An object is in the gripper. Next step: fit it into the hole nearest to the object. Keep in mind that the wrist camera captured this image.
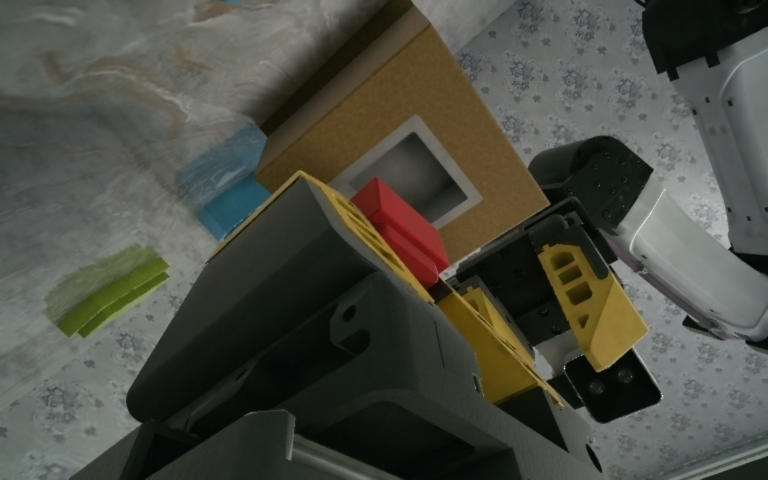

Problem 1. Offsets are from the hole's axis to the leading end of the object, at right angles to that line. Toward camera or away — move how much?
3 mm toward the camera.
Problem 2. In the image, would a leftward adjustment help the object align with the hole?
No
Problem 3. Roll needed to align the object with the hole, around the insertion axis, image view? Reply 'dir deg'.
cw 5
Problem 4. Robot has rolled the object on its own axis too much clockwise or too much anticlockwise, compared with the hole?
anticlockwise
